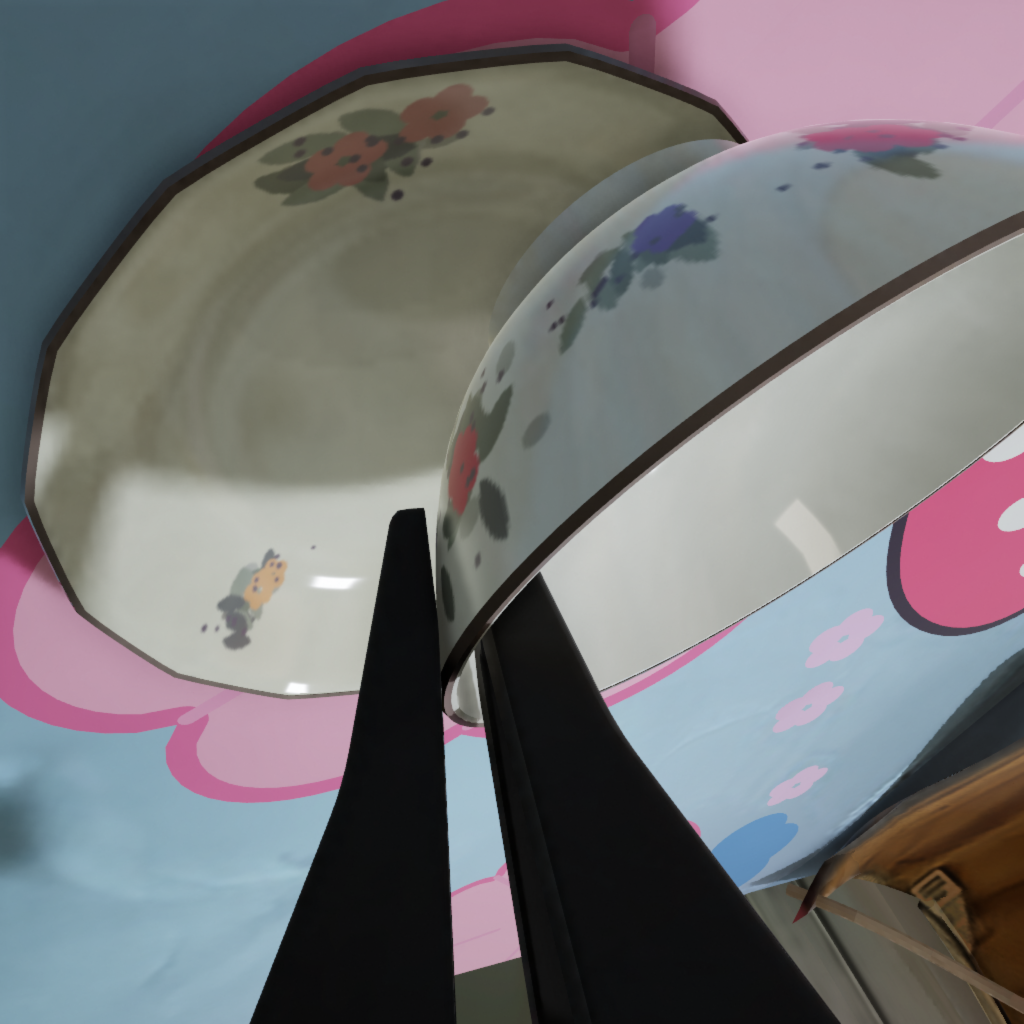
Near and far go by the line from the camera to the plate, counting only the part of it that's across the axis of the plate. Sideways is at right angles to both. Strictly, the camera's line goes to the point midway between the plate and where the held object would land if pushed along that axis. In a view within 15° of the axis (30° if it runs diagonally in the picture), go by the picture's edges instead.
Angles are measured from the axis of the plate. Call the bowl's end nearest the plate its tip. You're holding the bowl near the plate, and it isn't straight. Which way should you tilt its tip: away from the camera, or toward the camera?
away
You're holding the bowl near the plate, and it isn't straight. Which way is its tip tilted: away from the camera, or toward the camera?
toward
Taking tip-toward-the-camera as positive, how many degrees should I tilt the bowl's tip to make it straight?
-17 degrees
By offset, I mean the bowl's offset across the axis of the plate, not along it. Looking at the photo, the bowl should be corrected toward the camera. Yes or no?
No
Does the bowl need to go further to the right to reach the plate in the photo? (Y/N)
N
